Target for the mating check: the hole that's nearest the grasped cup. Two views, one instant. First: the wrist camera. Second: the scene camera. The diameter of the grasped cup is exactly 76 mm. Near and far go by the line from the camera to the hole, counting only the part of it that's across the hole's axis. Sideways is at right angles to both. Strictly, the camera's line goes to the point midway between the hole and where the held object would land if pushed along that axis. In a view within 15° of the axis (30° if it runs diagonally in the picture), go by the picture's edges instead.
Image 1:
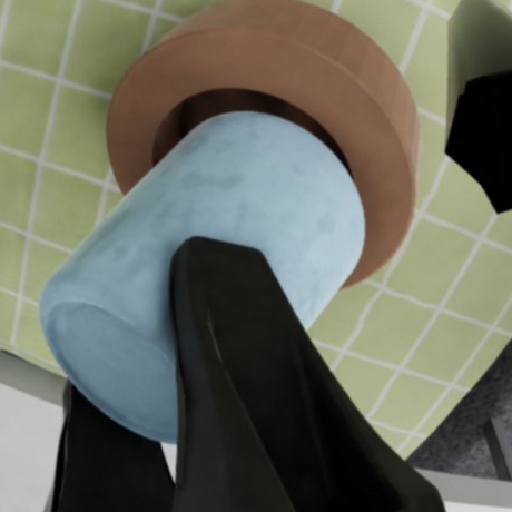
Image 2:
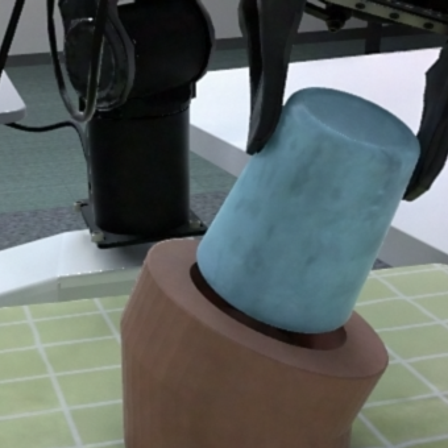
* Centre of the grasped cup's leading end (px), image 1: x=261, y=213
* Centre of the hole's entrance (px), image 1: x=248, y=185
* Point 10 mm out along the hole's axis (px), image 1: x=239, y=202
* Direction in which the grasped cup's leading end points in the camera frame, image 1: [0.53, -0.48, 0.70]
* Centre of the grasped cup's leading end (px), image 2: x=274, y=279
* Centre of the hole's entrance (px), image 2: x=268, y=302
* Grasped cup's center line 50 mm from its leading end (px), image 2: x=322, y=187
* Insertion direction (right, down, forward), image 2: [-0.33, 0.81, 0.49]
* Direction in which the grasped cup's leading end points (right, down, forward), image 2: [-0.26, 0.71, 0.65]
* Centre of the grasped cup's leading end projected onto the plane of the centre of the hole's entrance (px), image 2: x=266, y=294
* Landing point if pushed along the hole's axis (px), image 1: x=267, y=199

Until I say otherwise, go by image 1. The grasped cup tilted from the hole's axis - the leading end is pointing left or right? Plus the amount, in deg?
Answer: Right, 10.3°

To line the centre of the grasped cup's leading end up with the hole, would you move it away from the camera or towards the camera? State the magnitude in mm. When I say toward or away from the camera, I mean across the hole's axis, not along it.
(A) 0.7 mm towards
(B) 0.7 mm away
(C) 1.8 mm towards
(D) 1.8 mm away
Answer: C

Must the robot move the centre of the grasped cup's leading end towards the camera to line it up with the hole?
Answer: Yes

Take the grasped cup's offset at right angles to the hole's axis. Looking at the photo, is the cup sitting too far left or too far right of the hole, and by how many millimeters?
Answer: Too far right, 8.6 mm

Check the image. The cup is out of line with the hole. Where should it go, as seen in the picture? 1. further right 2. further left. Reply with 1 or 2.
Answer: 2

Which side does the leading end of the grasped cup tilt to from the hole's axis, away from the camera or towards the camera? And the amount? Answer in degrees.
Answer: Away, 5.2°

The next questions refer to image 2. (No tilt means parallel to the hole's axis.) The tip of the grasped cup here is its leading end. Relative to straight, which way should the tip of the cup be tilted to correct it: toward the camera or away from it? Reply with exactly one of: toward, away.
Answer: toward

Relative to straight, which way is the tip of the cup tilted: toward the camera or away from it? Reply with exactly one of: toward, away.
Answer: away
